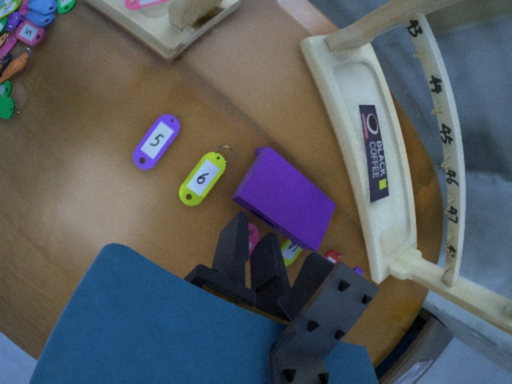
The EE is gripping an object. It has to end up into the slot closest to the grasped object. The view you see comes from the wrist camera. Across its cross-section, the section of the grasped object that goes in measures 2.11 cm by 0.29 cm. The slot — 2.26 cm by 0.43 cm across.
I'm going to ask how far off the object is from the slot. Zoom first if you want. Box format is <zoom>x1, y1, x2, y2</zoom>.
<zoom>190, 180, 290, 280</zoom>
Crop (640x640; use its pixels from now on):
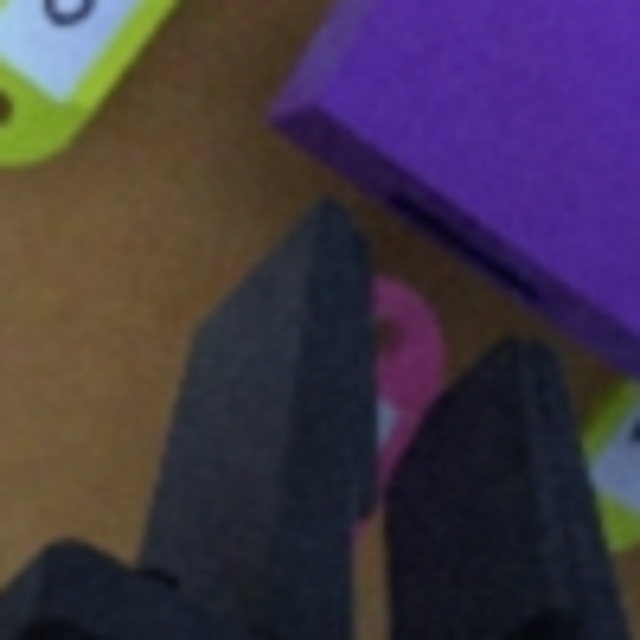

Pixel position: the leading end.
x=405, y=287

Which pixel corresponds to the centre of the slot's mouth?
x=468, y=249

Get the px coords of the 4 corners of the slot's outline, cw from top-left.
x=381, y=195, x=398, y=192, x=552, y=301, x=533, y=302

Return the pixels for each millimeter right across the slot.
9.0

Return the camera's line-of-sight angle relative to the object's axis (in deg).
79.6°

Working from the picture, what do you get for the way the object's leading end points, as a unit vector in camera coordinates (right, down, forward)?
[0.48, -0.82, 0.31]

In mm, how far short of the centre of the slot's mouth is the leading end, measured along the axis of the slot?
6.5 mm

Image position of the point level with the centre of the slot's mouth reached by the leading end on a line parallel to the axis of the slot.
x=432, y=239

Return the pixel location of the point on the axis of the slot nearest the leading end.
x=441, y=298

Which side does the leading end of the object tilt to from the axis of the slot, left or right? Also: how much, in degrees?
right, 0.5°

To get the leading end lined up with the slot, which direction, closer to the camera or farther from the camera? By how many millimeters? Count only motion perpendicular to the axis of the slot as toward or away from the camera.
Unclear from this view: probably between 7.0 mm closer and 4.0 mm farther. A closer look or another angle would help.

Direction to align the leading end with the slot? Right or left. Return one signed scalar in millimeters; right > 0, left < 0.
4.1

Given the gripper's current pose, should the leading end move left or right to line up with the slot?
right

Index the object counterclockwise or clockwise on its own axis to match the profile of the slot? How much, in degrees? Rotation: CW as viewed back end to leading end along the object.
counterclockwise, 12.1°

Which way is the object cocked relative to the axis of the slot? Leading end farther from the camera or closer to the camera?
closer

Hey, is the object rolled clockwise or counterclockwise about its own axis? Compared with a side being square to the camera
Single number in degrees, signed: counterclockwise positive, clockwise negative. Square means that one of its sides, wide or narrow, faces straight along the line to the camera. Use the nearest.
-33.7

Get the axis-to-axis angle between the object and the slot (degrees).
3.7°
